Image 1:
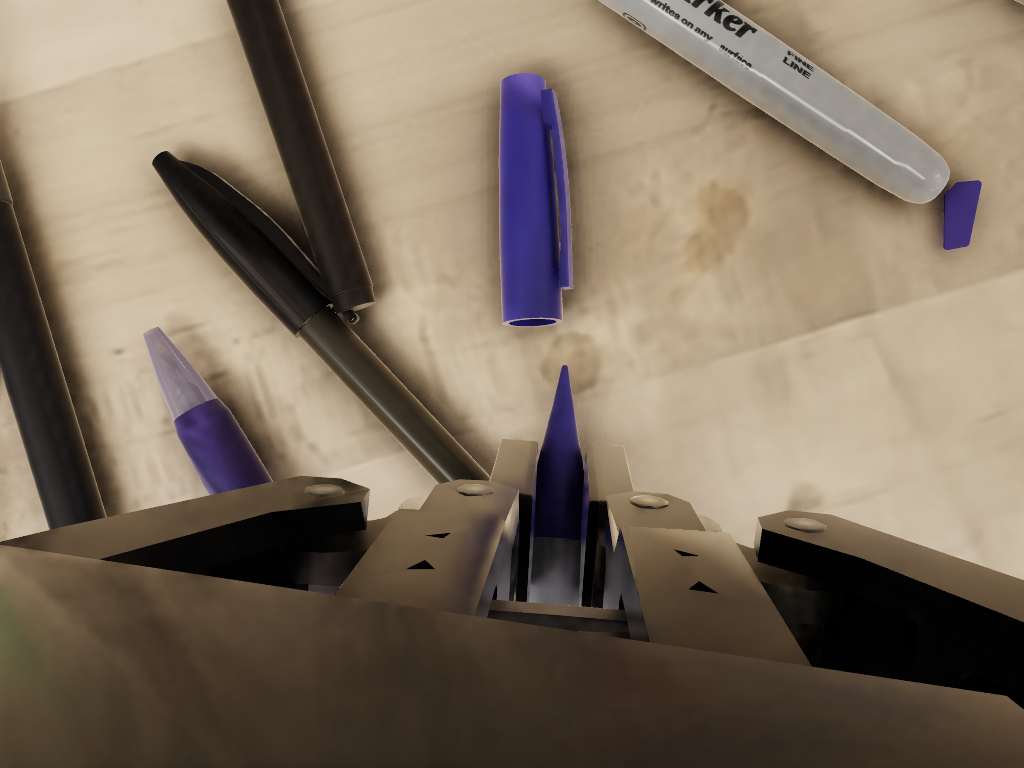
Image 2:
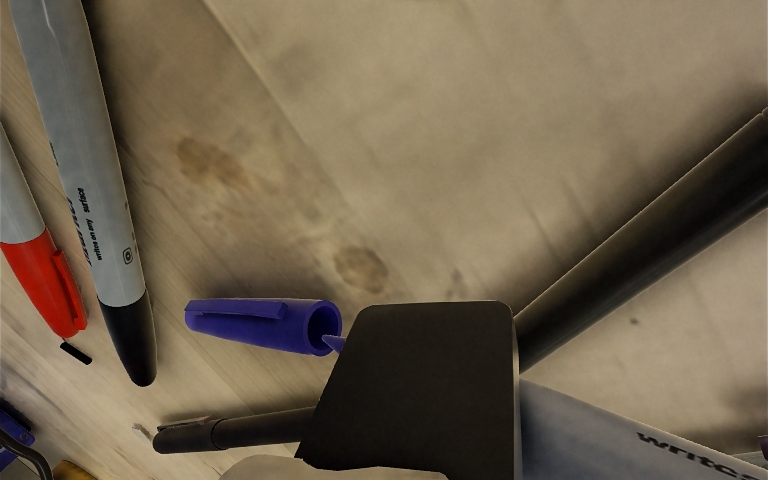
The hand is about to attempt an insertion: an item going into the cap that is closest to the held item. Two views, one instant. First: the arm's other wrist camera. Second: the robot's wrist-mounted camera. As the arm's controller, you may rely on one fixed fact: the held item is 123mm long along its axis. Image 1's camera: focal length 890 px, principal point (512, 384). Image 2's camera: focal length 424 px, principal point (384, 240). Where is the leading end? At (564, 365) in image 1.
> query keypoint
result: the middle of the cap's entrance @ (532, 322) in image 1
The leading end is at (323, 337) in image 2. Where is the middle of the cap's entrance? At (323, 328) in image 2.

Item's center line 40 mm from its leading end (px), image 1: (554, 587)
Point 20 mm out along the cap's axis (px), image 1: (536, 425)
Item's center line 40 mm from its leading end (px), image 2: (537, 434)
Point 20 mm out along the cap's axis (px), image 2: (401, 336)
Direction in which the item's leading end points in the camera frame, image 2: [-0.73, -0.13, 0.67]
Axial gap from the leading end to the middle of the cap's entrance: 9.3 mm
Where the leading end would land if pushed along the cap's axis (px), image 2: (288, 333)
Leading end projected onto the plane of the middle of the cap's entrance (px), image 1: (562, 315)

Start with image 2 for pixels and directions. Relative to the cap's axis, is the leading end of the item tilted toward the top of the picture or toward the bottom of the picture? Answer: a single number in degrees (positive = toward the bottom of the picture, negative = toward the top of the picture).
-12

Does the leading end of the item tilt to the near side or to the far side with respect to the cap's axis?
Far side

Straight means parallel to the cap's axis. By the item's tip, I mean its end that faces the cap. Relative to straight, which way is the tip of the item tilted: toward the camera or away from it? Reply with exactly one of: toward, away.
away

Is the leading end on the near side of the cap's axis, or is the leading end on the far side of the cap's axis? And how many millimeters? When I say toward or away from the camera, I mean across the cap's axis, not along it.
Near side, 9.4 mm

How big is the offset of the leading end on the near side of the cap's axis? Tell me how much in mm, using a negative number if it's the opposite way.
+9.4

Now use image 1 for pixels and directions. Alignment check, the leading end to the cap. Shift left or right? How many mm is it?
Left, 5.7 mm

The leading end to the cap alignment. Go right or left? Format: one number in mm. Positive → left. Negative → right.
+5.7
